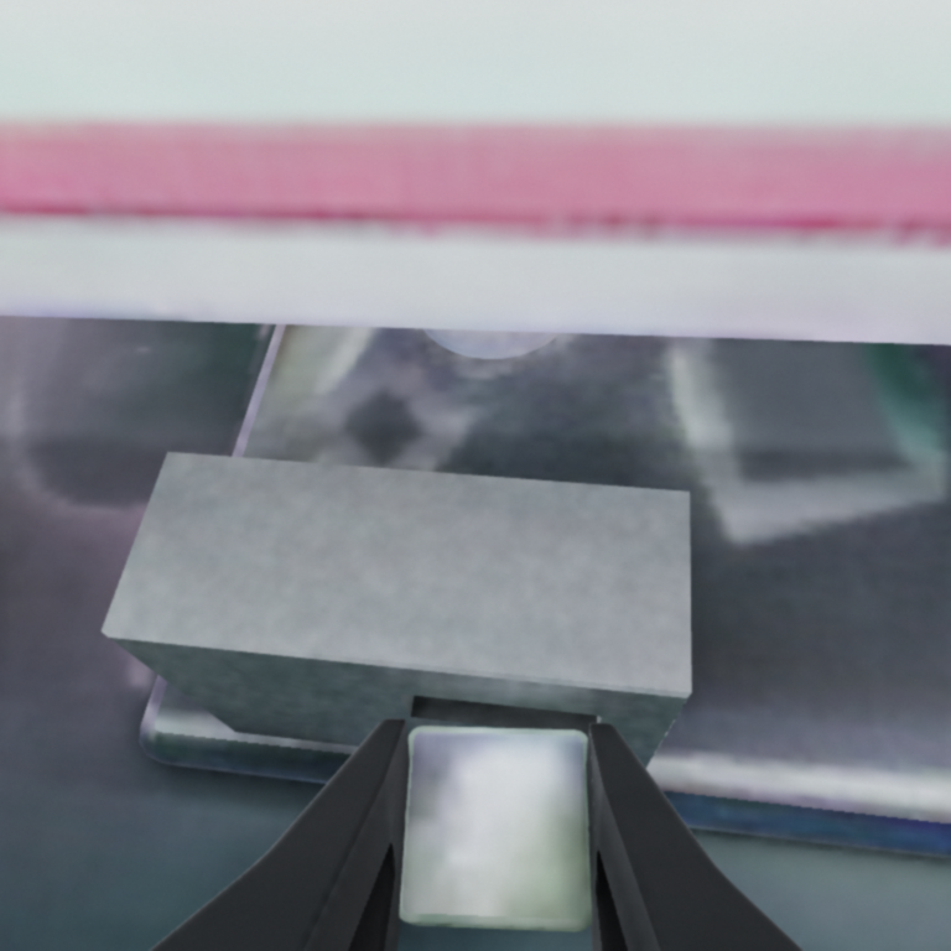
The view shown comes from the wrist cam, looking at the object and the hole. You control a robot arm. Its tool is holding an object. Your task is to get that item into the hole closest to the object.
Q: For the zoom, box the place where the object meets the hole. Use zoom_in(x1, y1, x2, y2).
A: zoom_in(300, 581, 670, 951)
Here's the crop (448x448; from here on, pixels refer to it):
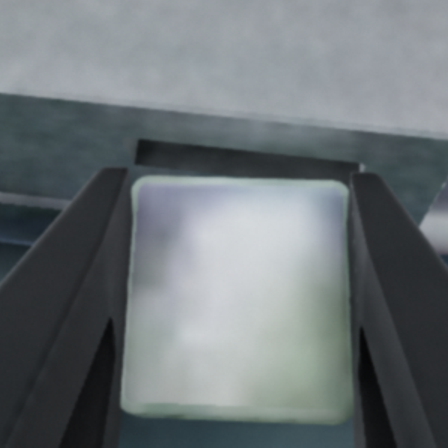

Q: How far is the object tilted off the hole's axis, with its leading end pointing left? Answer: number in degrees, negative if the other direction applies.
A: 5

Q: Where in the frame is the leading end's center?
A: [241, 185]

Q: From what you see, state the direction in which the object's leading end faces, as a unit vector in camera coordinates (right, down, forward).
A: [0.04, -0.86, 0.51]

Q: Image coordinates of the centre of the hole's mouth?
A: [243, 164]

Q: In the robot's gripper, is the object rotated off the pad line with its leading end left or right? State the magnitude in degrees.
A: 0 degrees

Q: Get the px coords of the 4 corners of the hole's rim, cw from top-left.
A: [119, 136], [366, 163], [358, 189], [134, 164]

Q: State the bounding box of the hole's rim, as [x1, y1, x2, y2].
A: [119, 136, 366, 189]

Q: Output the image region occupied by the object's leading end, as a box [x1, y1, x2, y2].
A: [131, 173, 350, 197]

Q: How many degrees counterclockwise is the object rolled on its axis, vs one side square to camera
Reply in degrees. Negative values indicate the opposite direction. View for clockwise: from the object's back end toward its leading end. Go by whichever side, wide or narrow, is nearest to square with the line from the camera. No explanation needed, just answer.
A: 1

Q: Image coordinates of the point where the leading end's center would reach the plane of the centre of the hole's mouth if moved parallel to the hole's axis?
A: [244, 155]

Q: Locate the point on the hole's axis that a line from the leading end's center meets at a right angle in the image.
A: [239, 193]

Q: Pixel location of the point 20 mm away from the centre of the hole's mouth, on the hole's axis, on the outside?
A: [223, 346]

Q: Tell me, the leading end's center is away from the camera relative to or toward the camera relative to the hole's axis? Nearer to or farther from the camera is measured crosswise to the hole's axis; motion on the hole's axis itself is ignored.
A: Toward

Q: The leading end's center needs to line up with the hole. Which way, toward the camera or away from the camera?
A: Away

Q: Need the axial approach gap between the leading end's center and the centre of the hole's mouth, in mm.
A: 3.5
